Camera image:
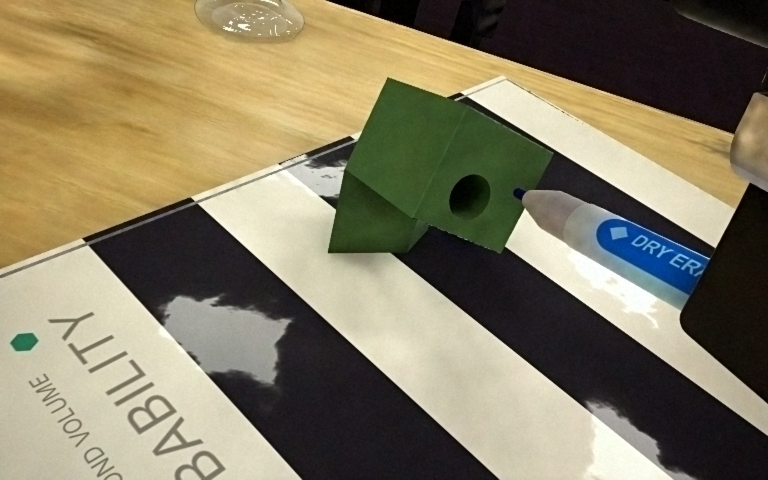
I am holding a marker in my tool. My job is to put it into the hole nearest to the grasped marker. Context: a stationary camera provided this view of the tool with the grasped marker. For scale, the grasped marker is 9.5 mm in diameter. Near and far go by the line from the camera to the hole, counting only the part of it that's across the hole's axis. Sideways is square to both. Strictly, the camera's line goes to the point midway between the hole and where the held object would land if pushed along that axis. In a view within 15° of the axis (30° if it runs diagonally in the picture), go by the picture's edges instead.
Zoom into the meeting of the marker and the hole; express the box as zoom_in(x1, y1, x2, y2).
zoom_in(370, 30, 650, 310)
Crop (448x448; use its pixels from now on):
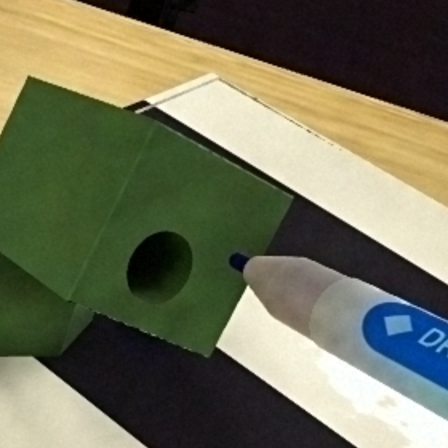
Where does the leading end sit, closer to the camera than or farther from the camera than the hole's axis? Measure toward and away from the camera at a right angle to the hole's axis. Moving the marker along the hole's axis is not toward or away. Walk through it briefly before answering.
Leading end at [233, 258], hole at [160, 268]
Gap along the axis ≈ 5.3 mm
Pushed straight in, it lands at [211, 247]
Its miss has a component of 34.8 px farther from the camera
Scale that way ≈ 5.49 px/mm
Offset = 34.8 / 5.49 = 6.3 mm
Answer: farther
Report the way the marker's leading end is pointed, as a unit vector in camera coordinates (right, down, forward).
[-0.42, -0.37, 0.83]
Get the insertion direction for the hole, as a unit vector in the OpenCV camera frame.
[-0.41, -0.36, 0.84]
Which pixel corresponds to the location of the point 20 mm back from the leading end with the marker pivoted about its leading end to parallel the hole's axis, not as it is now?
[328, 306]
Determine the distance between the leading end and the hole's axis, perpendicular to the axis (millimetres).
8.7
